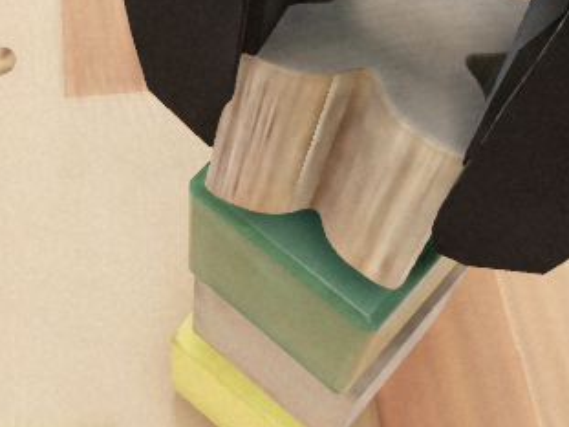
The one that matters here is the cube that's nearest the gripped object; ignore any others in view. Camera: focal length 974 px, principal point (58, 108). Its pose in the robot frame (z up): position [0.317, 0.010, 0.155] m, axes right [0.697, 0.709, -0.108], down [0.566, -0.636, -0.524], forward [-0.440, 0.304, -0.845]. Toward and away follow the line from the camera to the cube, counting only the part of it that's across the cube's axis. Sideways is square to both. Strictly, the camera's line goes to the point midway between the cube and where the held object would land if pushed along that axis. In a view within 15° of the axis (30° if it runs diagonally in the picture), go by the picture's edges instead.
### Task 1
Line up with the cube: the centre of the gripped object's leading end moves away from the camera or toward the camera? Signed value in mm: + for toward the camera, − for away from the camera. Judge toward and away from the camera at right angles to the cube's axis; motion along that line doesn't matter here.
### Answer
-3
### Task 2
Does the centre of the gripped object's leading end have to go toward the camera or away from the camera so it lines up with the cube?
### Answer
Away
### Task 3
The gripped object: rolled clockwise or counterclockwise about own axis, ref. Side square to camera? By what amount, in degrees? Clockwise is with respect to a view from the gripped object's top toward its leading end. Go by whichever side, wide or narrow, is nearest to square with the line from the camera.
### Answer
Clockwise, 8 degrees
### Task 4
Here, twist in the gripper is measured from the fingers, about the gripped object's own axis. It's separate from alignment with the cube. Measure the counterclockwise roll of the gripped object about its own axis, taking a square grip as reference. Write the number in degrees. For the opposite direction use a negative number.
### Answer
-4
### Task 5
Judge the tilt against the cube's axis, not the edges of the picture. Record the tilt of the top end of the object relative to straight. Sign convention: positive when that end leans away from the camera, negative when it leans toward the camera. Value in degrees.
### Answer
10°
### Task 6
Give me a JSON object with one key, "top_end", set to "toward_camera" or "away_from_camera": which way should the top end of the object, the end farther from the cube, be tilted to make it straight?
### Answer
{"top_end": "toward_camera"}
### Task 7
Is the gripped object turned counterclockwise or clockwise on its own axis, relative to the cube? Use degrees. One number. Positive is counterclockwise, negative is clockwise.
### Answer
11
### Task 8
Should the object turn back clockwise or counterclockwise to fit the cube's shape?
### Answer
clockwise
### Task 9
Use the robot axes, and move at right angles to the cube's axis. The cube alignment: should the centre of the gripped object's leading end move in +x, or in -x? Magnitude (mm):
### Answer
0 mm
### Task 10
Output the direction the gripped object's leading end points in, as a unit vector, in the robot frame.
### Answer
[0.01, -0.18, -0.98]
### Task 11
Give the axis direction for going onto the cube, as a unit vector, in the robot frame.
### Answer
[0.00, 0.00, -1.00]
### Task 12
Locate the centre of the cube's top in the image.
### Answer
(348, 174)
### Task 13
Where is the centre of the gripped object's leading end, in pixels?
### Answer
(340, 170)
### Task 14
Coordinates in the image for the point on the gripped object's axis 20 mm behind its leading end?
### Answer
(386, 56)
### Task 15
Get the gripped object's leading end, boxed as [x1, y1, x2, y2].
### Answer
[200, 64, 476, 298]
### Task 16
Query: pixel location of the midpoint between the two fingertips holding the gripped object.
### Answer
(358, 127)
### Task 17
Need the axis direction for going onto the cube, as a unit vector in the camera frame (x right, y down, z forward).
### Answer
[0.11, 0.52, 0.84]
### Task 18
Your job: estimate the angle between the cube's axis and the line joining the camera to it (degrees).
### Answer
29 degrees
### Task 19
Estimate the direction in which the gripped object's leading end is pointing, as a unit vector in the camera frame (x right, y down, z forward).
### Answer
[-0.01, 0.63, 0.77]
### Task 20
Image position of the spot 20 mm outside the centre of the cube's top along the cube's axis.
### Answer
(374, 87)
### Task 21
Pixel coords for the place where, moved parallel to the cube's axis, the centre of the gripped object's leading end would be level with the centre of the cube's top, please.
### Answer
(334, 192)
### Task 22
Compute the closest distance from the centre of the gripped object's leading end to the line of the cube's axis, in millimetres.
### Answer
3 mm
